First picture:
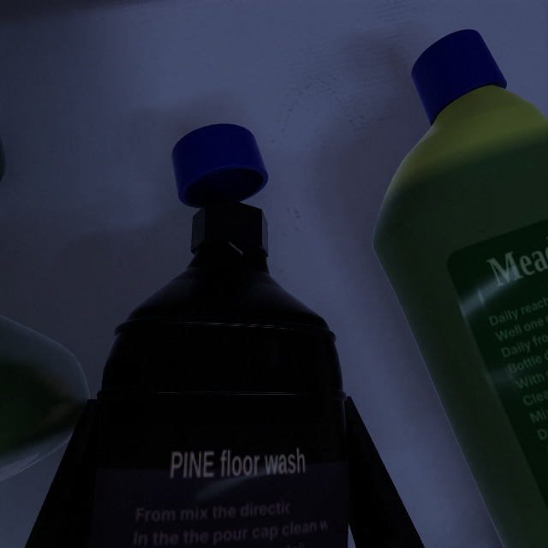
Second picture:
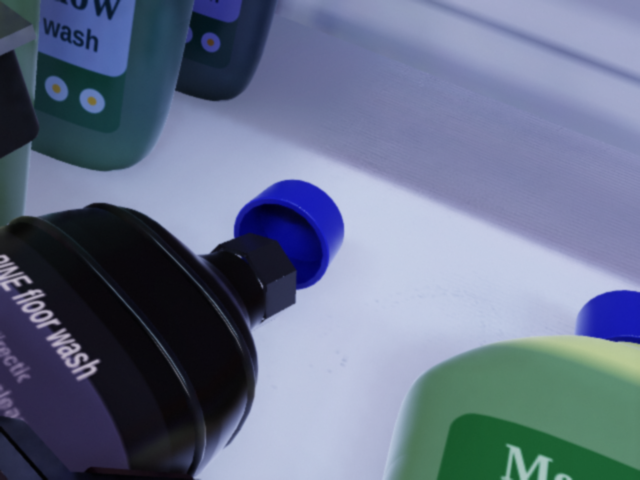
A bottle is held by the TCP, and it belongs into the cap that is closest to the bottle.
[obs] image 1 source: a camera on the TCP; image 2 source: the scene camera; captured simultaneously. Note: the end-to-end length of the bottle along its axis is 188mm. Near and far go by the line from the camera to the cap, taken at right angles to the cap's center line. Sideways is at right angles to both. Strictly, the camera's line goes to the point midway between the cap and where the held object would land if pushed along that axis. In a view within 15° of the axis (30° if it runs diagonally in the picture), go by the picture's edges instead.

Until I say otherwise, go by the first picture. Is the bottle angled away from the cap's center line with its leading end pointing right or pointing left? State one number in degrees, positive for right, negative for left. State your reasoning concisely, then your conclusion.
Leading end at (230, 219)
50 mm back along its center line: (227, 357)
If it were straight, that would be at (266, 354)
The difference has a component of 37.8 px left
At about 3.03 px/mm, that's 37.8 / 3.03 = 12.5 mm
Its tail end leans asin(12.5 / 50) = 14° that way, so its leading end points right
Answer: +14

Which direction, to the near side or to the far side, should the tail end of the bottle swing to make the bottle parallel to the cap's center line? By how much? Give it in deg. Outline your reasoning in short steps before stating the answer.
If it were straight, the bottle would be seen about 70° from end-on
It's seen about 62° from end-on
Its tail end leans 70 - 62 = 8° to the near side, so its leading end points to the far side
Answer: far side, 8 degrees

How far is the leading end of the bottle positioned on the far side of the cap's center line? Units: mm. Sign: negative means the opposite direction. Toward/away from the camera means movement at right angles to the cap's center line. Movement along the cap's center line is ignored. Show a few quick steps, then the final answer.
The first picture: leading end at (230, 219), cap at (224, 189)
The second picture: leading end at (263, 275), cap at (279, 245)
Let g be the gap along the axis, d the offset away from the first picture's camera, and s the offset to the right in the first picture
s ≈ -0.5 mm
In the first picture it looks 11.0 mm out along the axis: 0.91 g + 0.41 d = 11.0
In the second picture it looks 2.5 mm across the axis (right is positive): 0.5 d + 0.86 s = 2.5
Solving: g = 9.4 mm, d = 5.9 mm
Answer: +5.9
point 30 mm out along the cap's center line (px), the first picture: (245, 268)
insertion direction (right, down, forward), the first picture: [-0.26, -0.94, 0.20]
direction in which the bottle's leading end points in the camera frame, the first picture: [-0.01, -0.94, 0.35]
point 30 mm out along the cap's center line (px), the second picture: (232, 297)
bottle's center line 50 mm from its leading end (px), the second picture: (131, 335)
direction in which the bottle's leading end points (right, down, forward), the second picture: [0.59, -0.26, 0.77]
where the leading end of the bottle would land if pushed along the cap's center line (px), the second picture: (276, 260)
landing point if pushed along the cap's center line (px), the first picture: (224, 195)
